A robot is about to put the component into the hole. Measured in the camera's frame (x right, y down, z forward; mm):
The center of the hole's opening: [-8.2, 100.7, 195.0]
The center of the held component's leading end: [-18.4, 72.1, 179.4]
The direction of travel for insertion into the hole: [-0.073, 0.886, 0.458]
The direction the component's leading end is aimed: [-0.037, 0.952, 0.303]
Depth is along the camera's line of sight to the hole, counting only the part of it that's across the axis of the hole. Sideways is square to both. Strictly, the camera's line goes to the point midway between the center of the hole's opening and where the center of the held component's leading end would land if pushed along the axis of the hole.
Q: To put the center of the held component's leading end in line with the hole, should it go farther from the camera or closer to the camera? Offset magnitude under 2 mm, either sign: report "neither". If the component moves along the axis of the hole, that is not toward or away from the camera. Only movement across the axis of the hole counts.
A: neither
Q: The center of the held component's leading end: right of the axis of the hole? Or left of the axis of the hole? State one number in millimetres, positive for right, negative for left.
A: -12.6
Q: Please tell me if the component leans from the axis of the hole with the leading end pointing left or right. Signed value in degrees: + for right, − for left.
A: 1.9
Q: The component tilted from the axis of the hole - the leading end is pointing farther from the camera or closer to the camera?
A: closer
